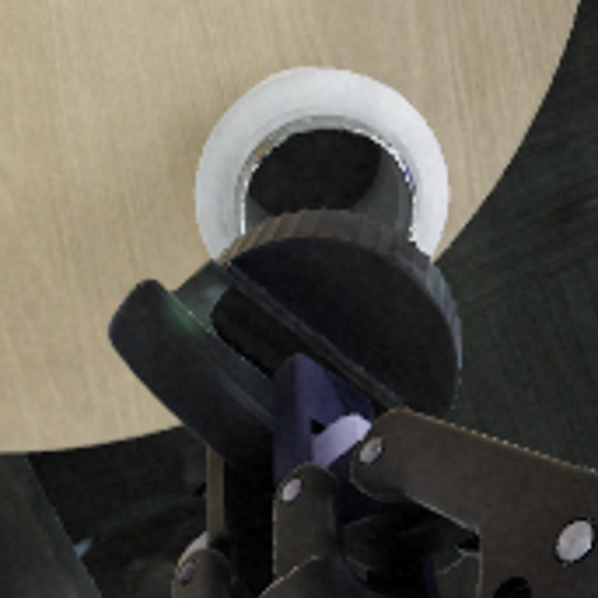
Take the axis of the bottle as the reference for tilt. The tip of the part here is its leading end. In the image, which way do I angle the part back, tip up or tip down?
Tip down

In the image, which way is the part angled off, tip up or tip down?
Tip up

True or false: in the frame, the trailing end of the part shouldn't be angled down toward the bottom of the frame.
True

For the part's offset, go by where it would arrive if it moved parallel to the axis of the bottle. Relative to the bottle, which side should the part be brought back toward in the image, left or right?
Right

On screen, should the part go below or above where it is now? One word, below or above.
above

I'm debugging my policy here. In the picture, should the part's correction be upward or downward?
Upward

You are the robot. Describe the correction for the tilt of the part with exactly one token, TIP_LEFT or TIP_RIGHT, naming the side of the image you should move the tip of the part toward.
TIP_LEFT

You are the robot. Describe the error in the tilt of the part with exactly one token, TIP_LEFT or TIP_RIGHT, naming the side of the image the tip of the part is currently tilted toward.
TIP_RIGHT

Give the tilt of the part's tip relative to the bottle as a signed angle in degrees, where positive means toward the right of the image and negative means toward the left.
+9°
